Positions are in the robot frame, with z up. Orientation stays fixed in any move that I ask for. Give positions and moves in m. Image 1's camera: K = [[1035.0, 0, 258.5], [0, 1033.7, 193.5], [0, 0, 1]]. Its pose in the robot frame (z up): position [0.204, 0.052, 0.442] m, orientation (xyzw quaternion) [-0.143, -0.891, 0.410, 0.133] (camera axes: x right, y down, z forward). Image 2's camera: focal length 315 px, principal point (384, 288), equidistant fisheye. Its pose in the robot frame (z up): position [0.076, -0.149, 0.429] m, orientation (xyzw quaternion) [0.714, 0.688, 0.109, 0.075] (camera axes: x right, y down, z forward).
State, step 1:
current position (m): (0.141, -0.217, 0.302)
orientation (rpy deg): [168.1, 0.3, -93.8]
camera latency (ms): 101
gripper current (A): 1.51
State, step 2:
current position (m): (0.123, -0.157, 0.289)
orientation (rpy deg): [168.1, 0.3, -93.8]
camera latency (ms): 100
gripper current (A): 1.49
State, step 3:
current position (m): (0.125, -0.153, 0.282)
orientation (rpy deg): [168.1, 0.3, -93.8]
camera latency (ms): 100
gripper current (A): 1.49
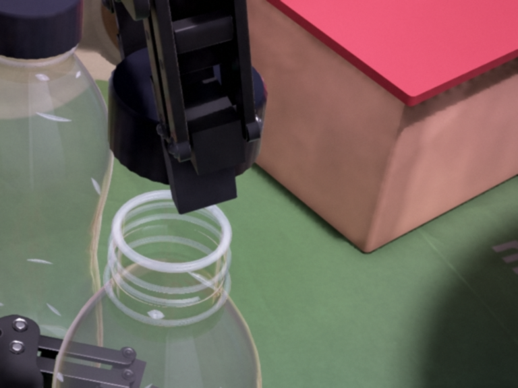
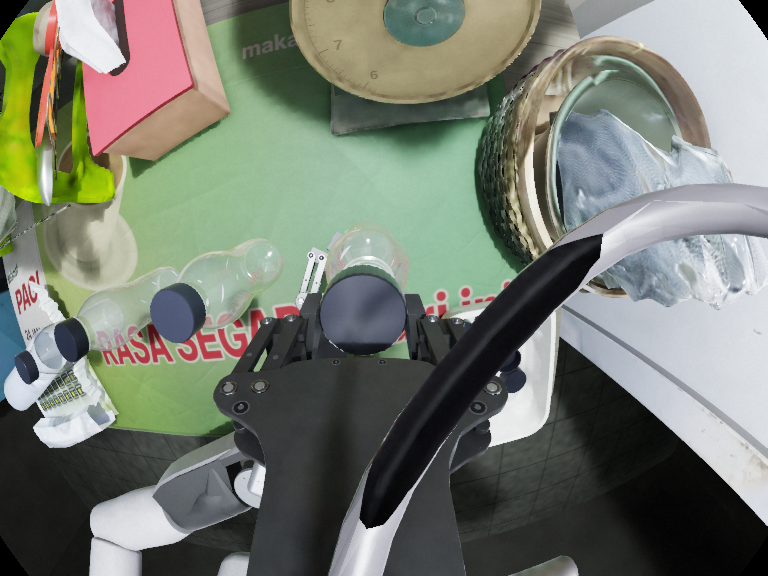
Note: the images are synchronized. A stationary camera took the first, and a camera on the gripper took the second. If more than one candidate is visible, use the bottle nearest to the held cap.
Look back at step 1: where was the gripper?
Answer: (0.141, -0.217, 0.302)
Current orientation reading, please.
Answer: [168.1, 0.3, -93.8]
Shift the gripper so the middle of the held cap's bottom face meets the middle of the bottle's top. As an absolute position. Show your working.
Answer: Now at (0.125, -0.153, 0.282)
Move by (0.002, 0.002, -0.029)
x: 0.125 + 0.002 = 0.127
y: -0.153 + 0.002 = -0.151
z: 0.282 - 0.029 = 0.253
Final answer: (0.127, -0.151, 0.253)
